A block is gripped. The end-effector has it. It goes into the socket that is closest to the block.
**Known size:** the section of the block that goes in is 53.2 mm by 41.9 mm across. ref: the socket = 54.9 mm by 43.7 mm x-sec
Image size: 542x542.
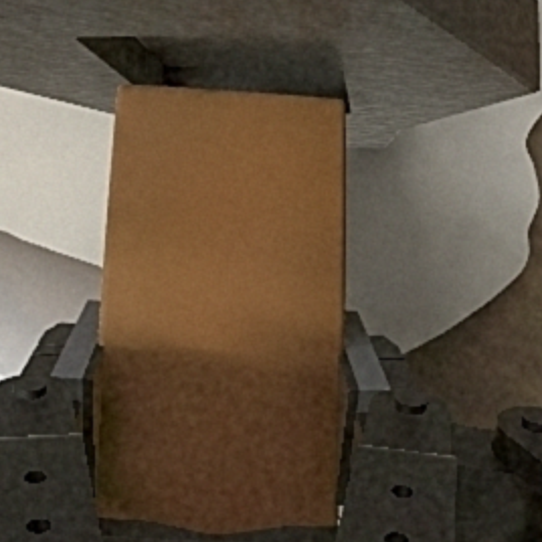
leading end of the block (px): (229, 135)
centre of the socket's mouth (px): (231, 79)
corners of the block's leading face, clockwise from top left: (117, 80), (346, 95), (312, 177), (142, 165)
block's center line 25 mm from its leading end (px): (221, 251)
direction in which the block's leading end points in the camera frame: [0.07, -0.97, 0.24]
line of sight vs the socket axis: 76 degrees
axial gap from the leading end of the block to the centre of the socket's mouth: 8 mm
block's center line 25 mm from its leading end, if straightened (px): (220, 253)
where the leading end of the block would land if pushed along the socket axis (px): (231, 99)
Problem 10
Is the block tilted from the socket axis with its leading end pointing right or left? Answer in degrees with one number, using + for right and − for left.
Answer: 0
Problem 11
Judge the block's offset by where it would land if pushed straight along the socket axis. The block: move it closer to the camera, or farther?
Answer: Closer
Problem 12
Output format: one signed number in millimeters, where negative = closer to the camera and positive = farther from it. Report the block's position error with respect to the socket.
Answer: 17
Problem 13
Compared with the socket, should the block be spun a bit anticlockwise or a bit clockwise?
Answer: anticlockwise
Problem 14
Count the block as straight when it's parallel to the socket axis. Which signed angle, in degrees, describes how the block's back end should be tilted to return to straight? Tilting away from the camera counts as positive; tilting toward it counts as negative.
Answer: +9°
